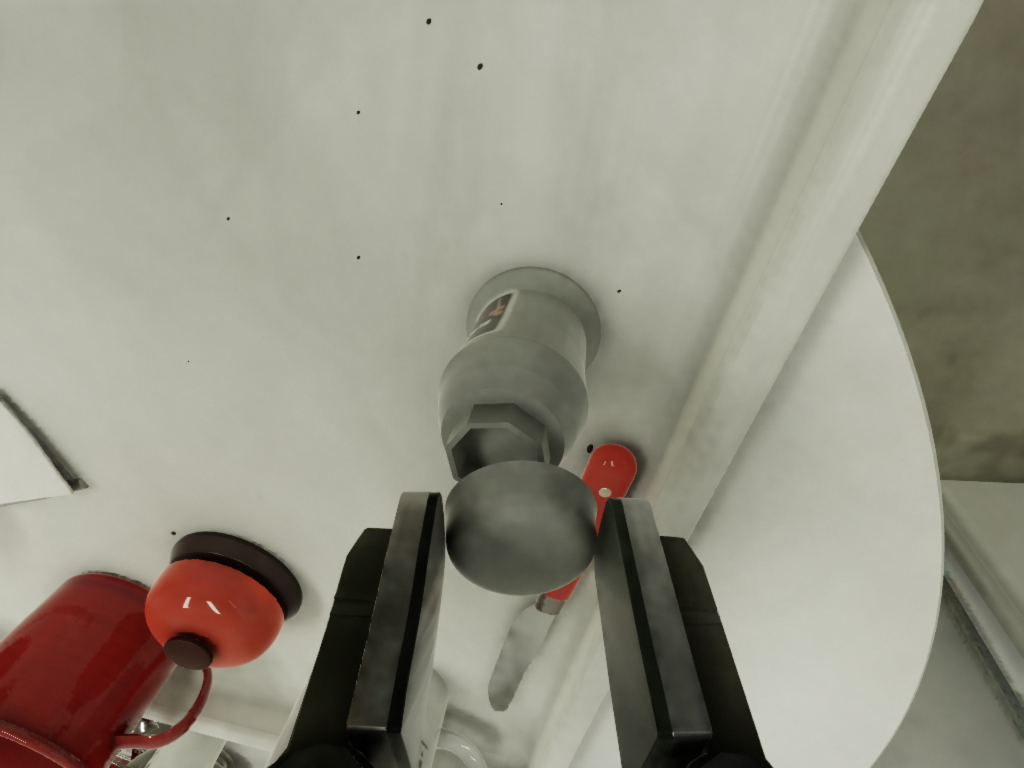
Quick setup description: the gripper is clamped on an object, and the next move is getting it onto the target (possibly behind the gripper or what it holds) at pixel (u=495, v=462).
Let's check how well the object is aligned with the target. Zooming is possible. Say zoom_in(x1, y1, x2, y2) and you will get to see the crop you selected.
zoom_in(380, 360, 670, 650)
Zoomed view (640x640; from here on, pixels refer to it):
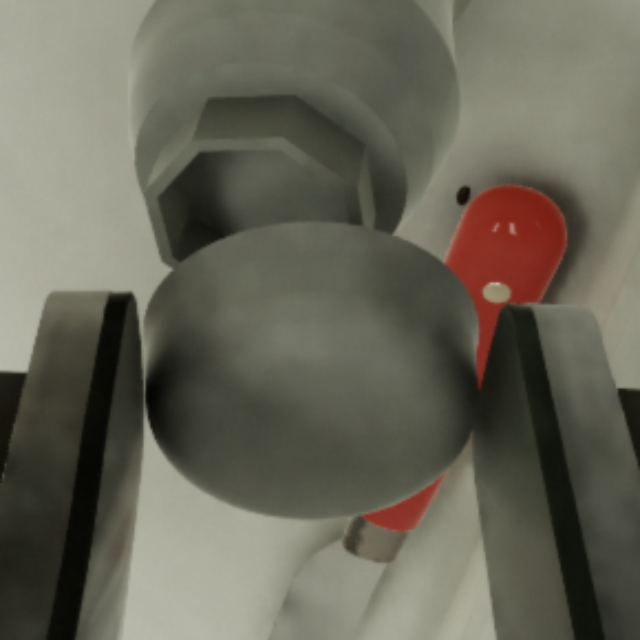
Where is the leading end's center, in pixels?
(310, 341)
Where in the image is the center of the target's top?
(255, 227)
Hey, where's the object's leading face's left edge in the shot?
(143, 322)
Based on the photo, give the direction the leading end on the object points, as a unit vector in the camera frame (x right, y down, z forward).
[0.00, -0.60, 0.80]
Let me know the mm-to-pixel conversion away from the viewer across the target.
7.3
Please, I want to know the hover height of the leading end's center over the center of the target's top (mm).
16.3 mm
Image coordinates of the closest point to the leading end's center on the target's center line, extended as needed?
(222, 344)
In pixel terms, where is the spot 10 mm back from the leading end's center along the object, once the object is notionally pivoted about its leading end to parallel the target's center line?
(293, 431)
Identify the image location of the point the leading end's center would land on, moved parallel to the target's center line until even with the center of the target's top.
(334, 222)
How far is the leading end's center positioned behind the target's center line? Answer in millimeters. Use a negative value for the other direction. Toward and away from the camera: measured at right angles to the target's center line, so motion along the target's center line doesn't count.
-3.2
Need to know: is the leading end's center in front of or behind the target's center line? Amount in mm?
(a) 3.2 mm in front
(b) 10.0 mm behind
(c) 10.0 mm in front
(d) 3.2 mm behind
a
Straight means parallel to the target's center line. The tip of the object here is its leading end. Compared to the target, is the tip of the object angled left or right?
Left.
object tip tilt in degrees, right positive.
-9.7
